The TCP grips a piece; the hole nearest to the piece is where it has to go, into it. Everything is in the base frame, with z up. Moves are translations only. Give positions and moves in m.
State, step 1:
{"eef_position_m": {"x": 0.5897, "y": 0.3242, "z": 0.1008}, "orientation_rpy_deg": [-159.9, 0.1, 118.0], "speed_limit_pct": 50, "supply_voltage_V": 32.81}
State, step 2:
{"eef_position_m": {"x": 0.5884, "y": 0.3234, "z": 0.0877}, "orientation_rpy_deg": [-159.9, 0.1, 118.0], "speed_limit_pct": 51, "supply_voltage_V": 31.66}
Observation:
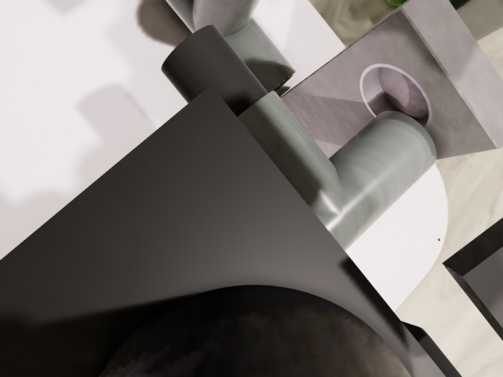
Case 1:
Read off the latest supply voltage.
31.66 V

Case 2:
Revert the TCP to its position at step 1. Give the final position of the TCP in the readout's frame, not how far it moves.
{"x": 0.5897, "y": 0.3242, "z": 0.1008}
